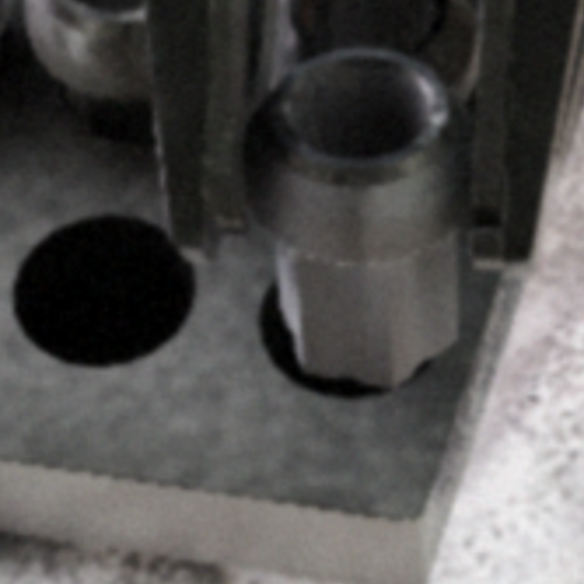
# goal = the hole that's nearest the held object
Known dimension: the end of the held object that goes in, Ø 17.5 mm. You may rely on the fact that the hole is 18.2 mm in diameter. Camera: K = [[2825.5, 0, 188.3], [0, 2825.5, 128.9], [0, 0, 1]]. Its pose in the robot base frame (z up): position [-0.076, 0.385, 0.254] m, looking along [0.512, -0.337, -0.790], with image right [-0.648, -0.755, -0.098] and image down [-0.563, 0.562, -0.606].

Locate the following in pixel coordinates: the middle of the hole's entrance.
(352, 319)
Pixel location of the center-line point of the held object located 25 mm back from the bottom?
(360, 134)
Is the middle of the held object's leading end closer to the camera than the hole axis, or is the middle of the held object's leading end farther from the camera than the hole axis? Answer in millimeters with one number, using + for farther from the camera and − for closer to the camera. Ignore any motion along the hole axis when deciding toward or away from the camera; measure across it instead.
-5.2
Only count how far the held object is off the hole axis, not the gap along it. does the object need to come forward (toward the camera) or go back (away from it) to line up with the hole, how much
back, 5.2 mm
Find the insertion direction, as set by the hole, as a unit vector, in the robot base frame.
[0.00, 0.00, -1.00]
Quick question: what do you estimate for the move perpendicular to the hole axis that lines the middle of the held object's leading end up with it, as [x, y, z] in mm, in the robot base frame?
[5.0, -2.0, 0.0]
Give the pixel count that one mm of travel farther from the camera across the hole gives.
8.5
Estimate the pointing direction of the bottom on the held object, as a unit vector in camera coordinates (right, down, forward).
[0.07, 0.74, 0.67]
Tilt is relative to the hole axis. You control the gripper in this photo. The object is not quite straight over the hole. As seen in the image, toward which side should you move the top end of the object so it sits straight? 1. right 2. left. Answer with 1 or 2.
2
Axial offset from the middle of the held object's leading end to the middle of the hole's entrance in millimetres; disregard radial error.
6.5 mm
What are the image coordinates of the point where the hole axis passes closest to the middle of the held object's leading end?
(349, 282)
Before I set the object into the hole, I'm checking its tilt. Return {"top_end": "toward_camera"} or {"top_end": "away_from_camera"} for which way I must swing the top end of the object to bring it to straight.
{"top_end": "toward_camera"}
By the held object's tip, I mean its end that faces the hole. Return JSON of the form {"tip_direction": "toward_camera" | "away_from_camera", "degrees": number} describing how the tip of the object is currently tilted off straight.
{"tip_direction": "toward_camera", "degrees": 10}
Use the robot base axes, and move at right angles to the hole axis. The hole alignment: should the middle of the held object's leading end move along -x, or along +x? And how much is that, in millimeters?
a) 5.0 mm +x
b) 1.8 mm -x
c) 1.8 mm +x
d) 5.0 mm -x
a
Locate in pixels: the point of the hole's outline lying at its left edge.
(259, 327)
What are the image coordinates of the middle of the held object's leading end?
(368, 325)
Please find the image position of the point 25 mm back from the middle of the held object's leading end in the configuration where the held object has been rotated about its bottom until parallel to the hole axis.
(355, 170)
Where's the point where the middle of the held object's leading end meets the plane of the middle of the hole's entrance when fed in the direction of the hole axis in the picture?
(372, 362)
